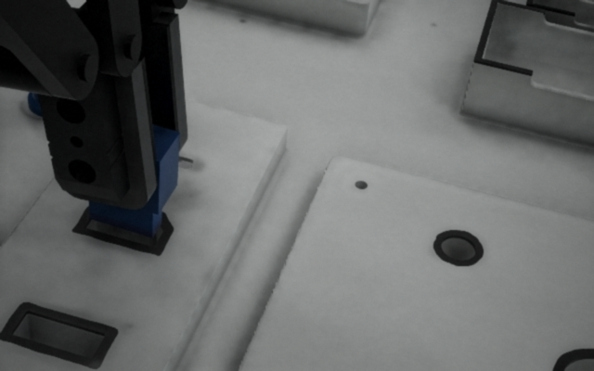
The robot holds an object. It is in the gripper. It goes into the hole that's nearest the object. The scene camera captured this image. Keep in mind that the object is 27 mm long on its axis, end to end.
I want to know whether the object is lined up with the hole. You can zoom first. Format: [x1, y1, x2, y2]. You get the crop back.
[40, 150, 190, 300]
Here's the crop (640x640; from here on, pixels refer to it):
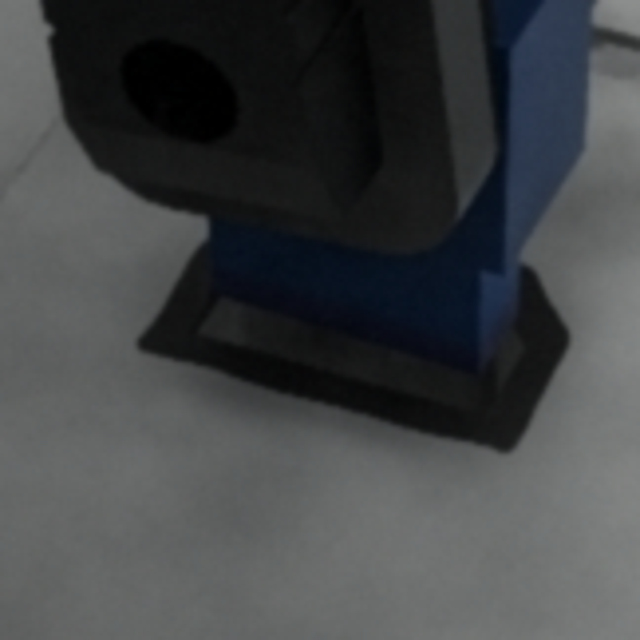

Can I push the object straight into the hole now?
Yes. It's lined up and straight, so slide it straight in.
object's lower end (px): [372, 292]
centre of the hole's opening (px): [376, 318]
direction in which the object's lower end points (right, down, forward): [-0.11, 0.75, 0.66]
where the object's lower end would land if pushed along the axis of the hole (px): [373, 321]
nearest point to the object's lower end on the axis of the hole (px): [374, 289]
